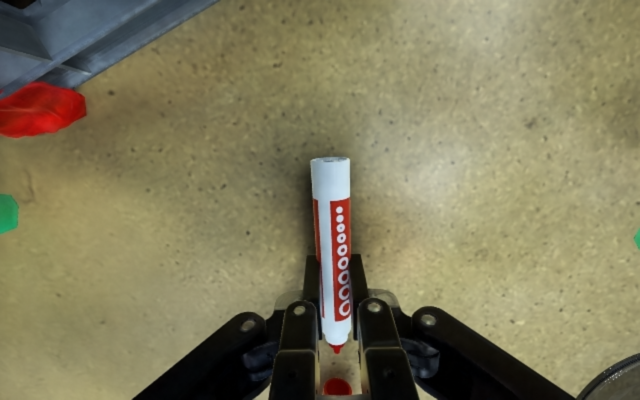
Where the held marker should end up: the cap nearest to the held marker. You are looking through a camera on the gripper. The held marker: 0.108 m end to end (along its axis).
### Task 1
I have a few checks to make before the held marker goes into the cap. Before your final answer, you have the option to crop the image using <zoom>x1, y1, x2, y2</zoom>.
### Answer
<zoom>270, 260, 410, 400</zoom>
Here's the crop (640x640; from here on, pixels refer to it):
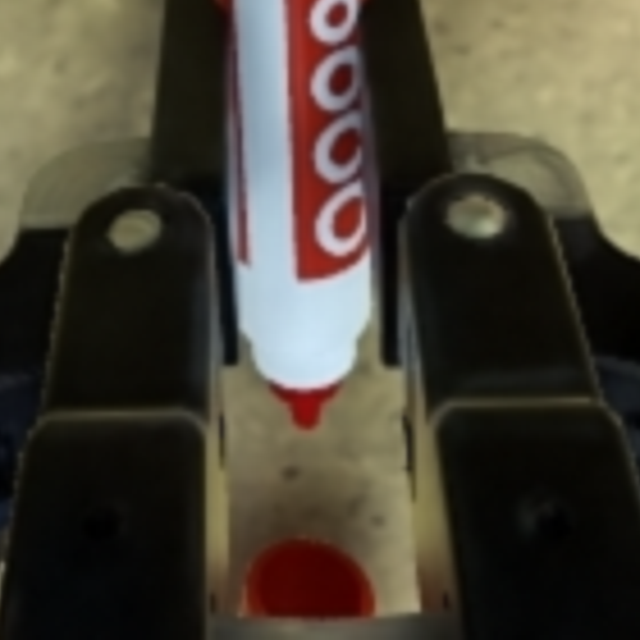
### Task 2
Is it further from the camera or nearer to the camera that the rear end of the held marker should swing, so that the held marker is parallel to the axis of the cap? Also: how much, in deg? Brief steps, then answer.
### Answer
If it were straight, the held marker would be seen about 51° from end-on
It's seen about 46° from end-on
Its rear end leans 51 - 46 = 5° nearer to the camera, so its leading end points further from the camera
=> further, 5 degrees
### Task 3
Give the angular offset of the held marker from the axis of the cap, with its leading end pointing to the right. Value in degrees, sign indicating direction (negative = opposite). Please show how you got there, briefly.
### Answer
Leading end at (306,419)
50 mm back along its center line: (292,53)
If it were straight, that would be at (353,41)
The difference has a component of 58.2 px to the left
At about 8.85 px/mm, that's 58.2 / 8.85 = 6.6 mm
Its rear end leans asin(6.6 / 50) = 8° that way, so its leading end points to the right
=> 8
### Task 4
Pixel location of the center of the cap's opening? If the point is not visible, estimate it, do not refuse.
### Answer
(310,591)
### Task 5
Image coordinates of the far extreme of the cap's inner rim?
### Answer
(315,548)
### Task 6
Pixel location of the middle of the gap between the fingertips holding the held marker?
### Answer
(292,41)
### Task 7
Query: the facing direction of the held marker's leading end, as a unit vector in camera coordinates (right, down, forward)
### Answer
[0.05, 0.96, 0.26]
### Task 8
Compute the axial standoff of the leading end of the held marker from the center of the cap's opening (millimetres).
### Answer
24.1 mm
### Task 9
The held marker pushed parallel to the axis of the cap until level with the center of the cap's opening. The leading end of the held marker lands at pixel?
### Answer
(285,584)
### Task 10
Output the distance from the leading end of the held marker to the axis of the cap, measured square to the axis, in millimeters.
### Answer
3.2 mm
